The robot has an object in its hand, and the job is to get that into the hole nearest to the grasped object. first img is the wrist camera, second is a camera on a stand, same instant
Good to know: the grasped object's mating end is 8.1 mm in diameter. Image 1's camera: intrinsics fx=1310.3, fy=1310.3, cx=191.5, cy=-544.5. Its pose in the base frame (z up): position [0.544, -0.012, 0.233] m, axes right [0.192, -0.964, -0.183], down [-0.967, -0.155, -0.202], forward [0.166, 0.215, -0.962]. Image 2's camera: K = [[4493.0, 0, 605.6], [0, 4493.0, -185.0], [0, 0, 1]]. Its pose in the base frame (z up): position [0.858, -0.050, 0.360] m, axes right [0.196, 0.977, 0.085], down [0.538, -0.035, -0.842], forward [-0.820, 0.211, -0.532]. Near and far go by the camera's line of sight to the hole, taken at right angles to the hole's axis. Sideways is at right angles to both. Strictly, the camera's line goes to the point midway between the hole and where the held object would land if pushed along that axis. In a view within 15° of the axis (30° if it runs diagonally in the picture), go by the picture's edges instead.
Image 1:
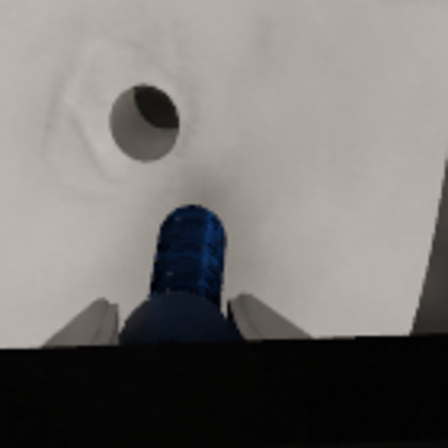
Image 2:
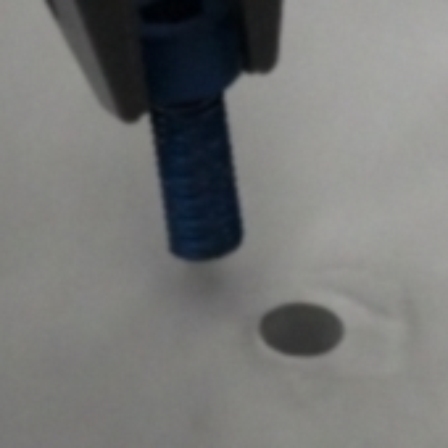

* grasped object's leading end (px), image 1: (192, 235)
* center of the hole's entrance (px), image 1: (144, 123)
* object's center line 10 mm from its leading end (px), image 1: (186, 287)
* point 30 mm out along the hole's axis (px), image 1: (82, 205)
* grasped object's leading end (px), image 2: (207, 244)
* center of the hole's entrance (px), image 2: (301, 328)
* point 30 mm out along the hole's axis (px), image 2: (315, 101)
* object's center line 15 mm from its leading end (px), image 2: (189, 121)
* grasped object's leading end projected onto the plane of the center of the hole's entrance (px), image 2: (205, 278)
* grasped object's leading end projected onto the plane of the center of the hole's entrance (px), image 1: (199, 221)

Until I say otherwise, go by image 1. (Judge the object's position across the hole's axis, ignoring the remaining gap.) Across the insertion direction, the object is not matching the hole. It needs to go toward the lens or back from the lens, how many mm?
Toward the lens, 5.3 mm.

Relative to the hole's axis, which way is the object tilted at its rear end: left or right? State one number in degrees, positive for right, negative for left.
+11.4

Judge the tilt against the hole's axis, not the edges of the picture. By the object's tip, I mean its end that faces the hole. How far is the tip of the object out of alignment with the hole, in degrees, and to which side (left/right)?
11.4 degrees, left

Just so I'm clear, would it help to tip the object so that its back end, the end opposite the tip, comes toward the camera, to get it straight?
Yes

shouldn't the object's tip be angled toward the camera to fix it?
no

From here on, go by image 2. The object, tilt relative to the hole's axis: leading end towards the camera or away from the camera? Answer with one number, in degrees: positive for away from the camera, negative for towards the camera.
-8.8

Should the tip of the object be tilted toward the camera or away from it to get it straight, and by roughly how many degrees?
Away from the camera, 8.8°

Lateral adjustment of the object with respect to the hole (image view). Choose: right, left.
Right

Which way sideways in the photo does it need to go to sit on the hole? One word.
right
